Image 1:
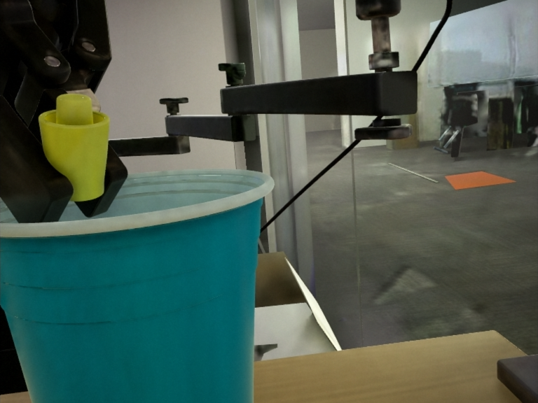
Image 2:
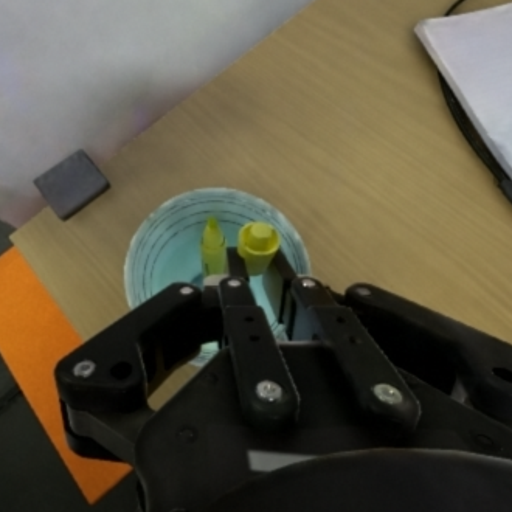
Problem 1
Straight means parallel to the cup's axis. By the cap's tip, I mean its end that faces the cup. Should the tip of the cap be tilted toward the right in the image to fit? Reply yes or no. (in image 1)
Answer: yes
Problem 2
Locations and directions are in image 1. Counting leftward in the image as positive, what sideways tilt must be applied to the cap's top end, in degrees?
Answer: 6°
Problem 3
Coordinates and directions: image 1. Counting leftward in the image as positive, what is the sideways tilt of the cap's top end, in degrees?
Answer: -6°
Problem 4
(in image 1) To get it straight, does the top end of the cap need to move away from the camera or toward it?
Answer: Away
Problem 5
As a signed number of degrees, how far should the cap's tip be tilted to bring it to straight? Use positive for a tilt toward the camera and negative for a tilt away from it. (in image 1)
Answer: +15°
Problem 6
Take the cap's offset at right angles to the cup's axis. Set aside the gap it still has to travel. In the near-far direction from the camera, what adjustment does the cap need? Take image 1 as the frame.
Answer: Move it farther from the camera.
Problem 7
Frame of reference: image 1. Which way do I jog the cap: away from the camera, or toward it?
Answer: away
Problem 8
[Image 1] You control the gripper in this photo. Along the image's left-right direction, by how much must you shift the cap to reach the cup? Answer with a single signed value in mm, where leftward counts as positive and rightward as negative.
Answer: -13.8 mm
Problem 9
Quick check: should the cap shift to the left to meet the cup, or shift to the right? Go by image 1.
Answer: It should shift to the right.
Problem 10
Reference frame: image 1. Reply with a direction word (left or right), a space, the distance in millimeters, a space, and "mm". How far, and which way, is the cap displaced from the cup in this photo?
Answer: left 13.8 mm
